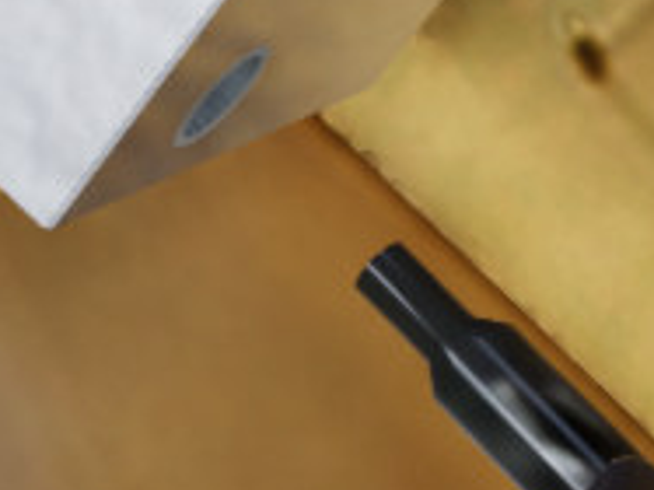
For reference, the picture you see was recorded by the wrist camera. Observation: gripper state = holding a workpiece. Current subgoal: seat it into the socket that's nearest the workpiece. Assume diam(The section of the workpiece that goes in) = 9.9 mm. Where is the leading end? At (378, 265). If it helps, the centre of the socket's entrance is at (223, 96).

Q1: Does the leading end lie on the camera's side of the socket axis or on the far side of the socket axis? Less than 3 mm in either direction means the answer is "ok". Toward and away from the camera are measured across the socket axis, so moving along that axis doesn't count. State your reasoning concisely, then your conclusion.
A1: Leading end at (378, 265), socket at (223, 96)
Gap along the axis ≈ 23.3 mm
Pushed straight in, it lands at (197, 98)
Its miss has a component of 17.7 px towards the camera
Scale that way ≈ 2.36 px/mm
Offset = 17.7 / 2.36 = 7.5 mm
Final answer: camera's side
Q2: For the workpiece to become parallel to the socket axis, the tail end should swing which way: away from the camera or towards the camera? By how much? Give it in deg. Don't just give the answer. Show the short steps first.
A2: If it were straight, the workpiece would be seen about 83° from end-on
It's seen about 74° from end-on
Its tail end leans 83 - 74 = 9° towards the camera, so its leading end points away from the camera
Final answer: away, 9°
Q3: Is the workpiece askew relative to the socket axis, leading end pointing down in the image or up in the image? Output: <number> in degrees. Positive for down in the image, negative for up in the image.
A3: -3
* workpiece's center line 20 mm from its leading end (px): (526, 416)
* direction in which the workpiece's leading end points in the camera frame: [-0.69, -0.67, 0.26]
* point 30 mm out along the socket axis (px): (449, 304)
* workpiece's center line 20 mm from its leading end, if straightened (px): (537, 411)
